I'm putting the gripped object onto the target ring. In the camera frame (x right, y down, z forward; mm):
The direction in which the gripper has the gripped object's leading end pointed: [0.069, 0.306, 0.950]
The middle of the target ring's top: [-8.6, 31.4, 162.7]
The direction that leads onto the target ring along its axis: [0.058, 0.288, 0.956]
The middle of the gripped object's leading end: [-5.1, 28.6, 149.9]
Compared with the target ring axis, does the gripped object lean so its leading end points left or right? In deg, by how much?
1° right

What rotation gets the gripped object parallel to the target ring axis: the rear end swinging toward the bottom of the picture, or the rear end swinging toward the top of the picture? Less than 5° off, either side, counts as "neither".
neither

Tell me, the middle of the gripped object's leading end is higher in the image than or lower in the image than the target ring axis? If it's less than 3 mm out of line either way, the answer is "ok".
ok

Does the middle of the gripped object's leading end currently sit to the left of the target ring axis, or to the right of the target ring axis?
Right
